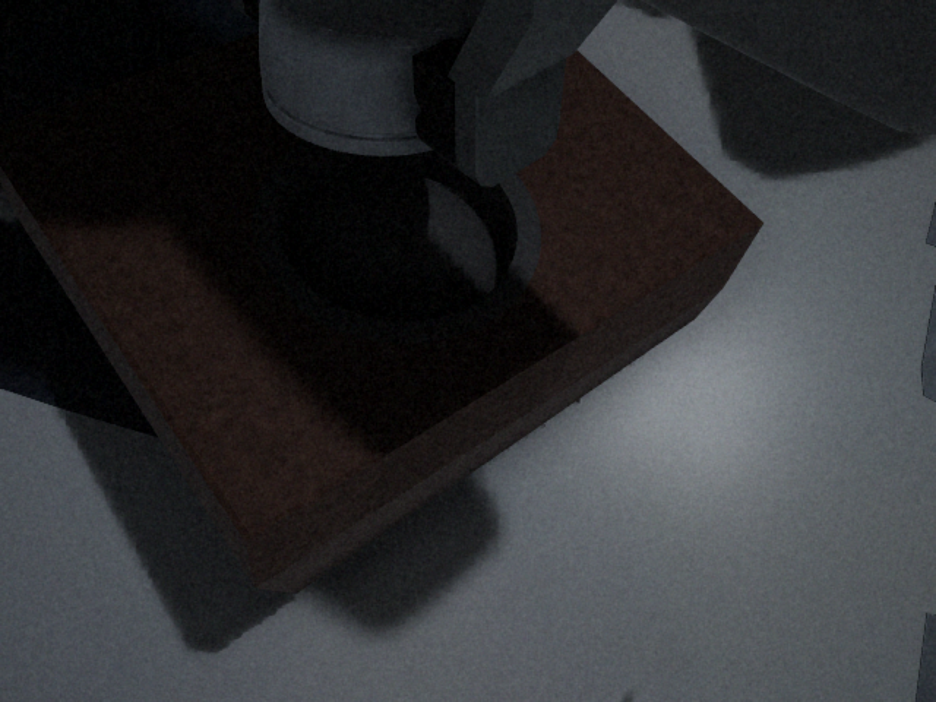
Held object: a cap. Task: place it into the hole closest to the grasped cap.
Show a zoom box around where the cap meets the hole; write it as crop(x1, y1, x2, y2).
crop(60, 0, 550, 490)
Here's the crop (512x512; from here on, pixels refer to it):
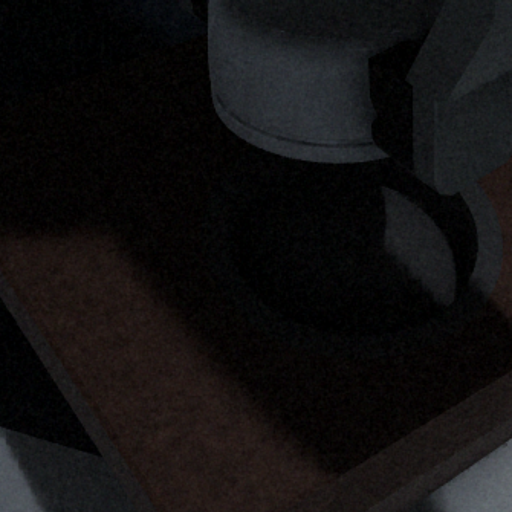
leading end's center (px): (333, 96)
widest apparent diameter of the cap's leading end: 240 px
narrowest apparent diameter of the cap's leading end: 127 px
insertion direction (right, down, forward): [-0.13, 0.53, 0.84]
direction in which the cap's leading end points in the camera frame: [-0.07, 0.69, 0.72]
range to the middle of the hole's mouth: 17.6 cm
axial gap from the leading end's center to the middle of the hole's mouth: 21.8 mm
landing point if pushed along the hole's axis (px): (328, 184)
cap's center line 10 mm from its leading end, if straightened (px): (336, 48)

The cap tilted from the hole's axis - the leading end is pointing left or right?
right

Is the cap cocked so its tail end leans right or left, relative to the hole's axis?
left

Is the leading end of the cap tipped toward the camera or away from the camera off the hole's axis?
toward

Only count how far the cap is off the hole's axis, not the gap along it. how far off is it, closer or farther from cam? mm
farther, 10.7 mm
